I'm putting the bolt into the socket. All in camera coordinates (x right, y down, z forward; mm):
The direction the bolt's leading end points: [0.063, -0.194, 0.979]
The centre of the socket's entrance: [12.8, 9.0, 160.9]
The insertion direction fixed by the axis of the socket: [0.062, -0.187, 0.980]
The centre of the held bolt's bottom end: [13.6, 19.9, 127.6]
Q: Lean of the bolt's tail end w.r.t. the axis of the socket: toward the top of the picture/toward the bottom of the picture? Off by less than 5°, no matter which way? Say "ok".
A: ok

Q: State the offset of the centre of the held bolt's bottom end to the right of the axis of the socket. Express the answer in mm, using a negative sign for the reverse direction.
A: +3.0

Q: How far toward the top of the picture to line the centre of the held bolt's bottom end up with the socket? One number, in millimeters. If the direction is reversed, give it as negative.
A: +4.5
